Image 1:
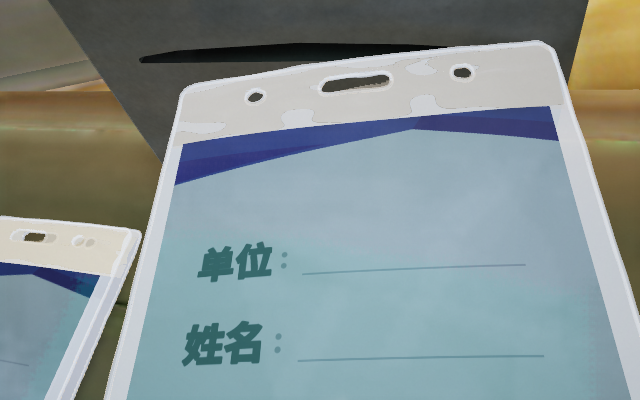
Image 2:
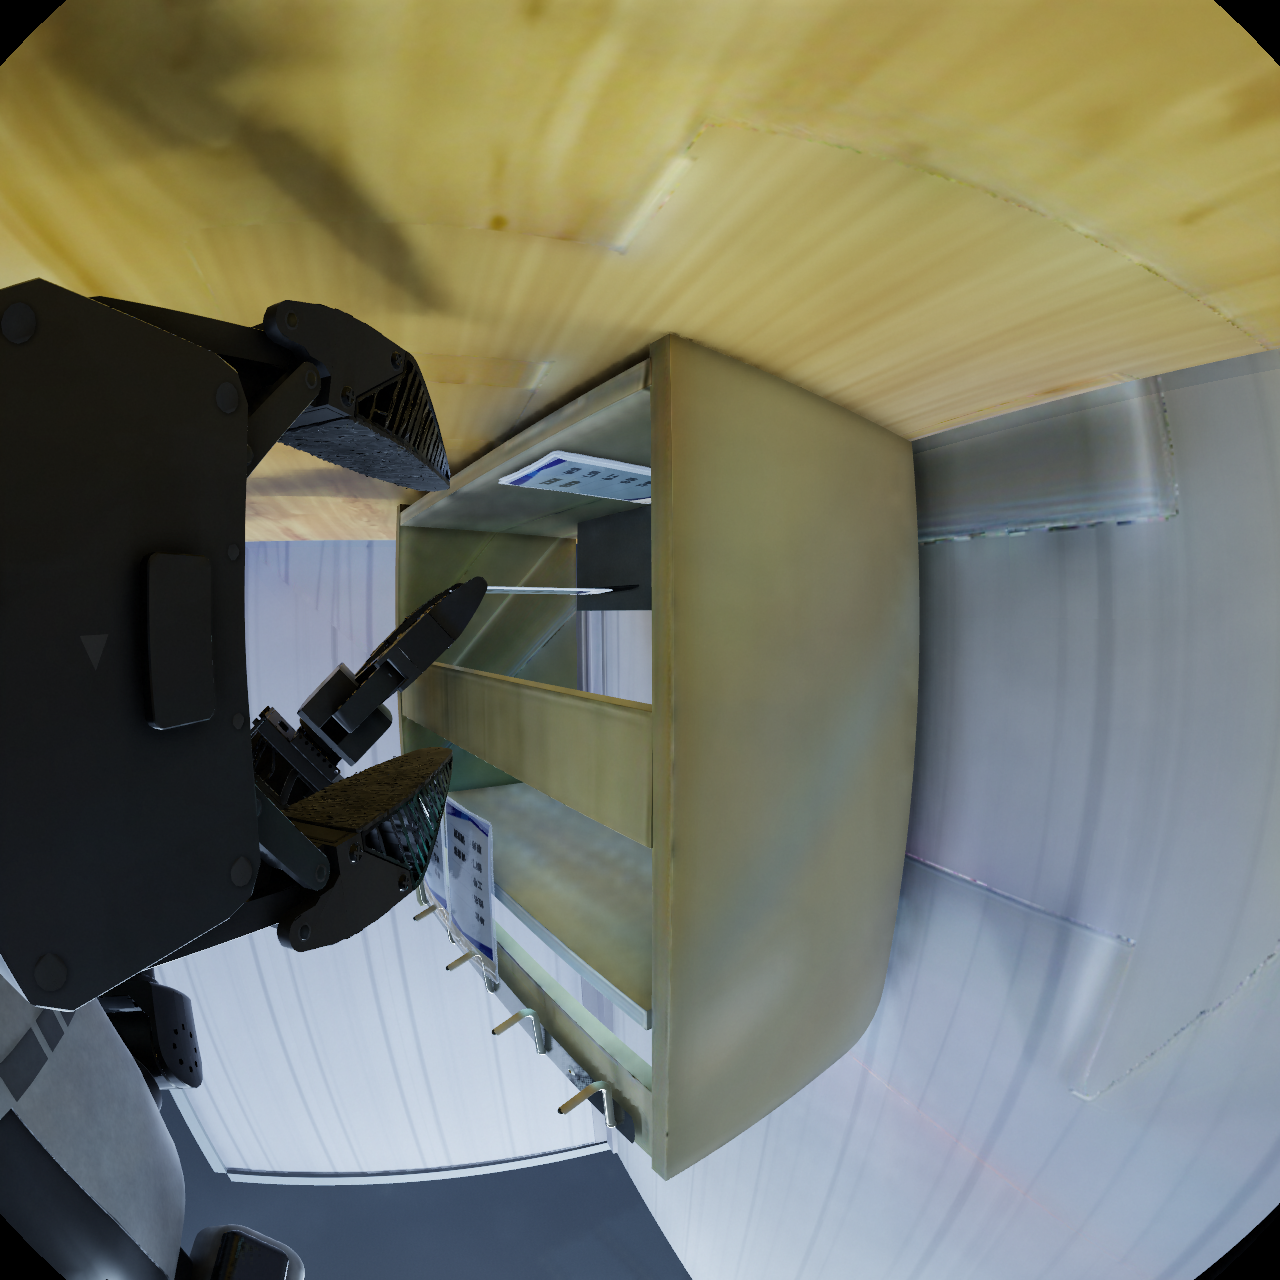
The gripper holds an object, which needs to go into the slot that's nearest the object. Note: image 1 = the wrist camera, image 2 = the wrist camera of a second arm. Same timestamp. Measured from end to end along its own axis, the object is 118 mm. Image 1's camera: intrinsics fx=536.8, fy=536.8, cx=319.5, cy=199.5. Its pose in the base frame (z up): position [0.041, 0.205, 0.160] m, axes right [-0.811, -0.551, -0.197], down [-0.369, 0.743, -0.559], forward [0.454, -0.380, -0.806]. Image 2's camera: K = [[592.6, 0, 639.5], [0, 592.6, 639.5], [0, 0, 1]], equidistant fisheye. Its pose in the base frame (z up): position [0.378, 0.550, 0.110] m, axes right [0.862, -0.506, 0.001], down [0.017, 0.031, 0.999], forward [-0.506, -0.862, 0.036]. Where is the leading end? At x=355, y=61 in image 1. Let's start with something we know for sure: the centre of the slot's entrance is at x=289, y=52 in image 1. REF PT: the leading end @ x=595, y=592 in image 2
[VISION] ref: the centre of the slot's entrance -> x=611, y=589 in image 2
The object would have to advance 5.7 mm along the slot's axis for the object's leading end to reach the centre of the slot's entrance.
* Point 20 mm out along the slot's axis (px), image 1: x=266, y=121
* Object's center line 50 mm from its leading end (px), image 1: x=357, y=293
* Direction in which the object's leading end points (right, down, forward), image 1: [0.03, -0.83, 0.56]
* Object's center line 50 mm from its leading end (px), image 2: x=538, y=591
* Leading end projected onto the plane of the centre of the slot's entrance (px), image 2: x=601, y=592
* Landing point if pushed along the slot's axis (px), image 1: x=359, y=42
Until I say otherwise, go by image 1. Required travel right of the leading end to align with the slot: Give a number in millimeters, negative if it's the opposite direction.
-13.8
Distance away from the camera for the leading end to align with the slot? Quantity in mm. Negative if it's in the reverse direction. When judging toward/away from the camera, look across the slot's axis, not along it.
8.2
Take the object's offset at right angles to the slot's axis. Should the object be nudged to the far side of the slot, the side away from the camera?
Yes
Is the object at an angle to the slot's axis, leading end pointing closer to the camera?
No
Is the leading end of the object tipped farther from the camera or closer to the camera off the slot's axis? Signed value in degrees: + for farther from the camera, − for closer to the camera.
3.4
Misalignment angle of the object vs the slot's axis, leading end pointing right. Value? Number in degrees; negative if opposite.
-8.8
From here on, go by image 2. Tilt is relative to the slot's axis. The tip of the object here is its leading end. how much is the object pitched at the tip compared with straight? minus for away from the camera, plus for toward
+9.4°
